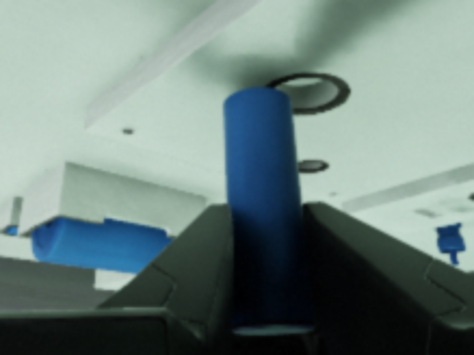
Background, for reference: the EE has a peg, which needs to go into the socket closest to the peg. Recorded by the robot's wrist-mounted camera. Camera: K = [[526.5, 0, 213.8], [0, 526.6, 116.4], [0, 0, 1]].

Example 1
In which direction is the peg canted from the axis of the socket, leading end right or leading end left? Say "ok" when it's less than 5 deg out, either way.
ok
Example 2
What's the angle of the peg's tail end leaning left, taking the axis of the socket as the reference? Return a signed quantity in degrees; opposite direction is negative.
-2
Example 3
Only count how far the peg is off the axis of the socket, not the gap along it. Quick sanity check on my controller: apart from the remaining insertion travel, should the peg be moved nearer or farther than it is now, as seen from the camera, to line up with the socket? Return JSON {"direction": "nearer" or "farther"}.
{"direction": "farther"}
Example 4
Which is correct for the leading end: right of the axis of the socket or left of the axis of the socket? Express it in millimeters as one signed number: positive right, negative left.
-11
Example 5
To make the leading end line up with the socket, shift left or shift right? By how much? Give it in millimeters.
11 mm right
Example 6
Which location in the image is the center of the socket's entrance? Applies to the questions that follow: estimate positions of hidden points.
(304, 95)
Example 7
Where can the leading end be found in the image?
(257, 102)
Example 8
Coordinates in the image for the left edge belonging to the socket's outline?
(269, 98)
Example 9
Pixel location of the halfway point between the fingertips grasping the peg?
(257, 227)
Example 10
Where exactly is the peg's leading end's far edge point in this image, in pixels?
(259, 117)
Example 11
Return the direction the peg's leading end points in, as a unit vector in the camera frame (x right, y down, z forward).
[-0.02, -0.89, 0.45]
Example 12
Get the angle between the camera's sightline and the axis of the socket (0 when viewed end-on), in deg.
61
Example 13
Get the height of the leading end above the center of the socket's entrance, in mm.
6
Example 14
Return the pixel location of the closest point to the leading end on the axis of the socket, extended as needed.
(306, 117)
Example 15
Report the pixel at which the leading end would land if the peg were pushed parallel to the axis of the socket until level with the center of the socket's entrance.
(256, 80)
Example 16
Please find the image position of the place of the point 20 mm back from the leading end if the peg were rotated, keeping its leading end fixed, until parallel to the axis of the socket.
(260, 184)
